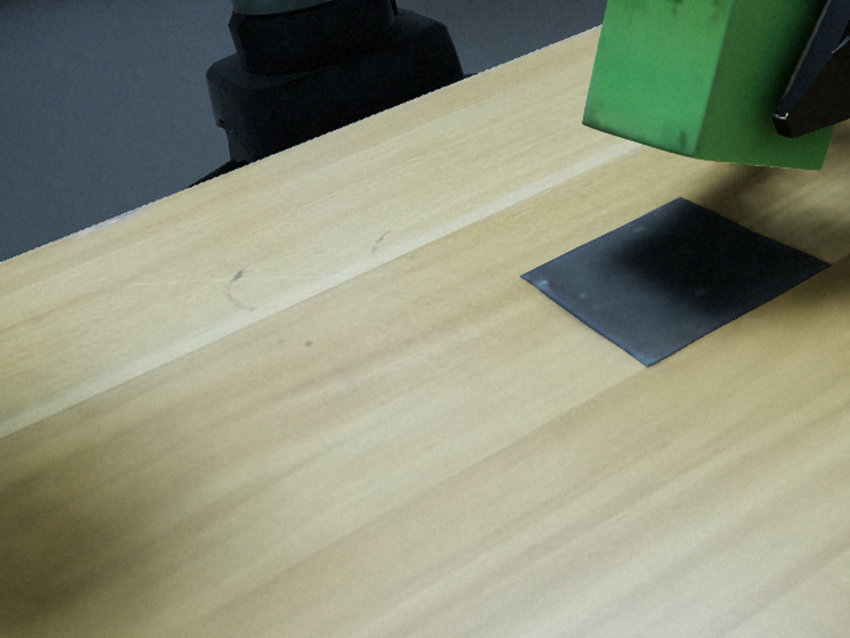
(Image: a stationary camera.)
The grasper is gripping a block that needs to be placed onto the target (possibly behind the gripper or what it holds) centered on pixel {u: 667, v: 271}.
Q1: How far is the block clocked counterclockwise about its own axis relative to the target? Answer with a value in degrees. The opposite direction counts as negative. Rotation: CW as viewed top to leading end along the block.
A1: -3
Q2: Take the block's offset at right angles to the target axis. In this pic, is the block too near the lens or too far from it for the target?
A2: Too far
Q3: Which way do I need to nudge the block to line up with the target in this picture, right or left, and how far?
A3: Left, 8 mm
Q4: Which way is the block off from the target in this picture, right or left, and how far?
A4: Right, 8 mm
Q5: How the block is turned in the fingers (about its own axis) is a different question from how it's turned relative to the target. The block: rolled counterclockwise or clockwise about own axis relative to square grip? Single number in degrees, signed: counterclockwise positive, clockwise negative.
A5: -3
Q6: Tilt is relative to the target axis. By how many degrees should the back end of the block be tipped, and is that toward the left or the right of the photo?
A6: 15°, toward the left.
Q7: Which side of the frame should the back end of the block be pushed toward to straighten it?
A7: Left
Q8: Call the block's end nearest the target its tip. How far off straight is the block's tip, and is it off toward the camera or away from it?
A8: 21°, toward the camera
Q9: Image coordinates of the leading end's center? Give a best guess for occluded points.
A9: (697, 148)
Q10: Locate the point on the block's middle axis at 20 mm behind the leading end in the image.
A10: (719, 60)
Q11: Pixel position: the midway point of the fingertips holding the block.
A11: (689, 102)
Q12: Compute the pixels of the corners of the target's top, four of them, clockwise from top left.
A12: (514, 277), (680, 195), (833, 265), (650, 368)
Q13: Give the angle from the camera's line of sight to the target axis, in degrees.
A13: 57°
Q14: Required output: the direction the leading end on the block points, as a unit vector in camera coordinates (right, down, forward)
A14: [-0.16, 0.94, 0.31]
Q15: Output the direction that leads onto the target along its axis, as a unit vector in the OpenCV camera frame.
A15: [0.18, 0.81, 0.56]
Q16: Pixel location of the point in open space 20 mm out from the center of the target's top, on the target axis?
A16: (664, 197)
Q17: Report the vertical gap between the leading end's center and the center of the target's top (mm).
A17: 25 mm
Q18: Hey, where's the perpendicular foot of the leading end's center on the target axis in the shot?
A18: (663, 176)
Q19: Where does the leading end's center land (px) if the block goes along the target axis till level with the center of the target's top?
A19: (698, 242)
